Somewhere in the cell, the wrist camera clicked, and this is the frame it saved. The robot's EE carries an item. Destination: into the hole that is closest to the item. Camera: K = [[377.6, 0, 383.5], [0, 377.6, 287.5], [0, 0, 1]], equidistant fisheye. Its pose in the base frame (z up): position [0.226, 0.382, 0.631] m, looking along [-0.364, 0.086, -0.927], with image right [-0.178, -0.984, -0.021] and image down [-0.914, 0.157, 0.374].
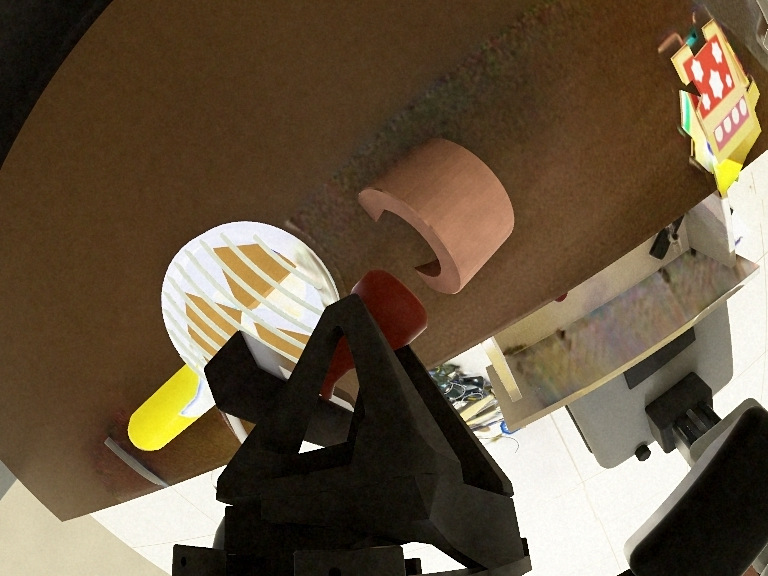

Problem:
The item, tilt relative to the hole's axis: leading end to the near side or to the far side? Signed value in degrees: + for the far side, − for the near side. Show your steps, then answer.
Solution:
If it were straight, the item would be seen about 75° from end-on
It's seen about 84° from end-on
Its tail end leans 84 - 75 = 9° to the far side, so its leading end points to the near side
Final answer: -9
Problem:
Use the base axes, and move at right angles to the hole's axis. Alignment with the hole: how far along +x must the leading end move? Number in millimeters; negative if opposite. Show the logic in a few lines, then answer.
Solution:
Move toward the bottom of the picture ≈ -12.6 mm, along [-0.77, -0.58, 0.25]
Move to the far side ≈ -6.0 mm, along [-0.47, 0.26, -0.84]
x: -12.6 × -0.77 + -6.0 × -0.47 = 12.5 mm
Final answer: 12.5
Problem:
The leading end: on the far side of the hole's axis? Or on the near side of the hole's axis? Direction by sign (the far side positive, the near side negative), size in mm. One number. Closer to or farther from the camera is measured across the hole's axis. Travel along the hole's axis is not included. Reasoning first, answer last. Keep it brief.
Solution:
Leading end at [406, 289], hole at [406, 244]
Gap along the axis ≈ 11.4 mm
Pushed straight in, it lands at [425, 270]
Its miss has a component of 5.1 px to the far side
Scale that way ≈ 0.84 px/mm
Offset = 5.1 / 0.84 = 6.1 mm
Final answer: 6.1
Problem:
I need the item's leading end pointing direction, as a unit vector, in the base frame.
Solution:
[0.50, -0.80, -0.34]
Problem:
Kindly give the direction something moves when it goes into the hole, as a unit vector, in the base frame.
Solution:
[0.43, -0.77, -0.47]
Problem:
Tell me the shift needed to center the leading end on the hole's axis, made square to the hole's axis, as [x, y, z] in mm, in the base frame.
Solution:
[12.6, 5.8, 1.9]
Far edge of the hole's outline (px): [398, 254]
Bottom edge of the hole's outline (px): [438, 276]
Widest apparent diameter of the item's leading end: 67 px
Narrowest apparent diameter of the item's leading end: 7 px
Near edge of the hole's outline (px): [417, 230]
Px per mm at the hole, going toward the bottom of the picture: 2.6
